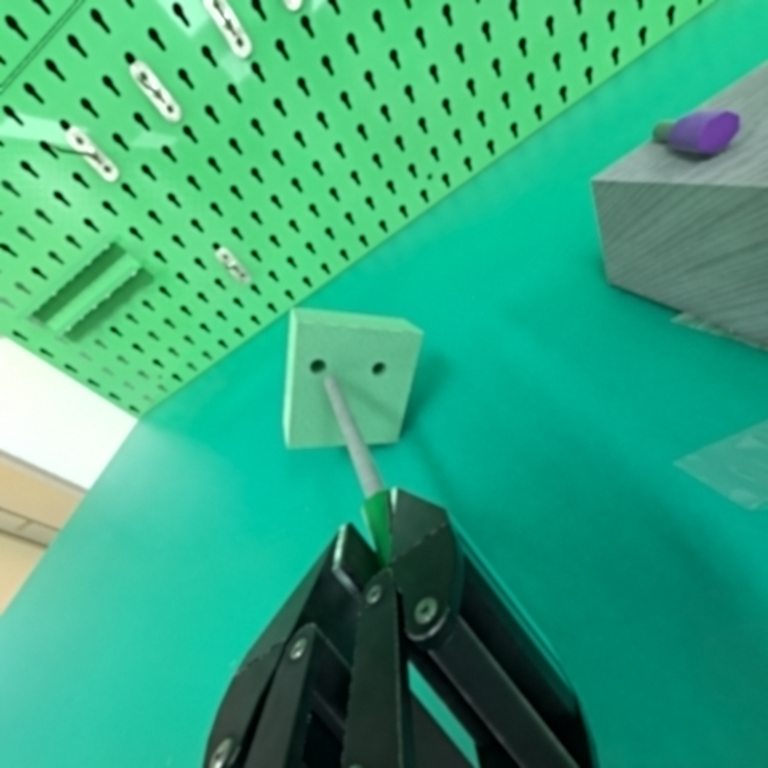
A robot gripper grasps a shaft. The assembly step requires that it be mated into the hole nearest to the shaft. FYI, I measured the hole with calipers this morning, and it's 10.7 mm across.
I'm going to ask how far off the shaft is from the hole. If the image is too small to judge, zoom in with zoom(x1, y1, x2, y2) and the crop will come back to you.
zoom(280, 330, 380, 430)
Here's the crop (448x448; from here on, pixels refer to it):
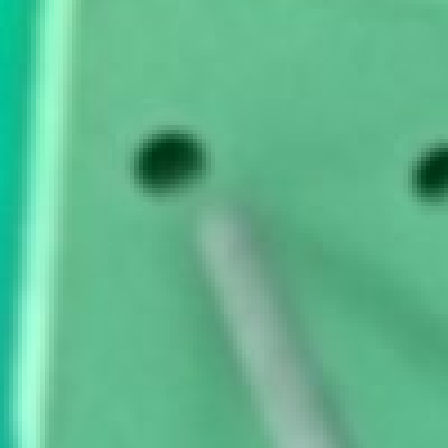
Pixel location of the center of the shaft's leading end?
(222, 216)
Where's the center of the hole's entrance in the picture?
(171, 165)
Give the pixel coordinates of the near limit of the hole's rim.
(156, 133)
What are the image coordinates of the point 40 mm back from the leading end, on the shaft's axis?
(294, 394)
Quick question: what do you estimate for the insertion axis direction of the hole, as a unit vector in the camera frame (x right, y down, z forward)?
[-0.33, -0.43, 0.84]
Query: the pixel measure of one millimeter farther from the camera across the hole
6.5
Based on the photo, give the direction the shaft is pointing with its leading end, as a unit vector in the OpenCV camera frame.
[-0.34, -0.52, 0.78]
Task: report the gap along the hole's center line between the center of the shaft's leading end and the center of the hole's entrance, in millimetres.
11.8 mm
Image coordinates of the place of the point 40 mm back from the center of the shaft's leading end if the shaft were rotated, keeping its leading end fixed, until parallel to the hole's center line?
(290, 364)
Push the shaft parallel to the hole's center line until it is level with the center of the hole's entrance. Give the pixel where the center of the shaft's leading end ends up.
(206, 182)
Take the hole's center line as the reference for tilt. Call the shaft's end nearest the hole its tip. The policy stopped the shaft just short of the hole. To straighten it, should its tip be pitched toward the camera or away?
Its tip should be pitched away from the camera.
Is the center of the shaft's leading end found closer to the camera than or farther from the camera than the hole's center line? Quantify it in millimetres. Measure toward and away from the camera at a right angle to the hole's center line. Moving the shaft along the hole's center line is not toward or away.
farther, 4.5 mm
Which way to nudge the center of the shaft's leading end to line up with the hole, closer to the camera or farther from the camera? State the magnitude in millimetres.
closer, 4.5 mm
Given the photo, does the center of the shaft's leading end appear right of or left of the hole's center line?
right
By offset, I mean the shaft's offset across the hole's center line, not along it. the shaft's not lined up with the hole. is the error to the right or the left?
to the right
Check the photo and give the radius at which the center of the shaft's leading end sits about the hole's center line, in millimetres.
5.8 mm
